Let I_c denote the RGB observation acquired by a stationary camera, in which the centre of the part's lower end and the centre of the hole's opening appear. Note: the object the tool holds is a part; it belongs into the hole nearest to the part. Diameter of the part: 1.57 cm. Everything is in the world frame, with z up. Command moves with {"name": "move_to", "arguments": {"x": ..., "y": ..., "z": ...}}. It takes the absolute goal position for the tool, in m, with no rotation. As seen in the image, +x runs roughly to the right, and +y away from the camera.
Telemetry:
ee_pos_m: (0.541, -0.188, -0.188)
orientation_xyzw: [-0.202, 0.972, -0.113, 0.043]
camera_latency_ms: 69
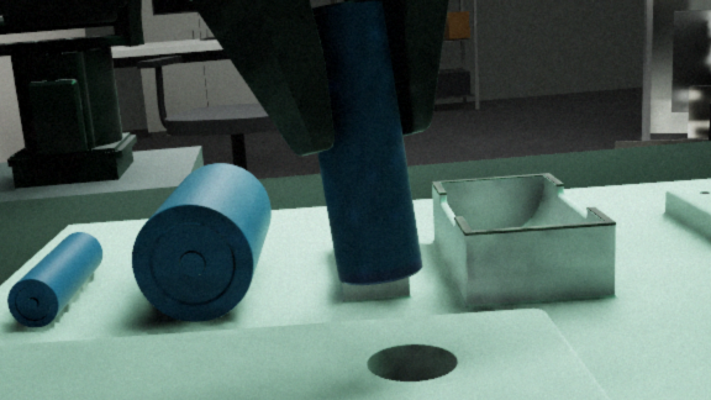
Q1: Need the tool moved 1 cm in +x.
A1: {"name": "move_to", "arguments": {"x": 0.551, "y": -0.188, "z": -0.188}}
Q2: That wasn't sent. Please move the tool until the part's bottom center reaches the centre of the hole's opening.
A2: {"name": "move_to", "arguments": {"x": 0.546, "y": -0.190, "z": -0.205}}
